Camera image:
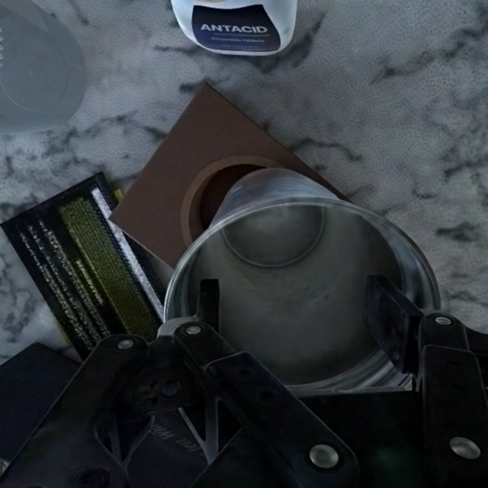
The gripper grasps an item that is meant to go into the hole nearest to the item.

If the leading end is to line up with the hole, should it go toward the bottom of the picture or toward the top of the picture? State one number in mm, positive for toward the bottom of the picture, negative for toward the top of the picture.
+4.4
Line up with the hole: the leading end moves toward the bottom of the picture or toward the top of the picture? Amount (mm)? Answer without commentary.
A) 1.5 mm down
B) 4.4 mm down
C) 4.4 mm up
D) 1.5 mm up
B
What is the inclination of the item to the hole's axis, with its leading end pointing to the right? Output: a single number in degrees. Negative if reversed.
-6
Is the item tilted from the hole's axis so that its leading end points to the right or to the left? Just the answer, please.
left
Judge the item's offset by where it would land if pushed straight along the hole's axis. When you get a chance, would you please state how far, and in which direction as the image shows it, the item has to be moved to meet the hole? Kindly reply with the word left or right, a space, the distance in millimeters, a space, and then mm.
left 17.6 mm
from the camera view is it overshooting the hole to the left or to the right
to the right
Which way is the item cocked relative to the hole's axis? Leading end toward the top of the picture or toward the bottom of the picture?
up
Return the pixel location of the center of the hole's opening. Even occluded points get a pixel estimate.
(245, 222)
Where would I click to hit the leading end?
(273, 217)
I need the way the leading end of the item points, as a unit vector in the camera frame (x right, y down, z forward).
[-0.02, -0.39, 0.92]
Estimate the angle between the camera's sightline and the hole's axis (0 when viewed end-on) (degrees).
11°
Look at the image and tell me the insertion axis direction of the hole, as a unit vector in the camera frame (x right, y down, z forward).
[0.08, -0.23, 0.97]
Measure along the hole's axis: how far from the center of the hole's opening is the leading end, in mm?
Can't tell exactly from nearly end-on: about 0 to 25 mm. A side view would settle it.
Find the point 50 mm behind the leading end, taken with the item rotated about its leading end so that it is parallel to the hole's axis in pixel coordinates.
(271, 234)
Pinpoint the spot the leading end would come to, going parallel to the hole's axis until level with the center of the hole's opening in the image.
(273, 215)
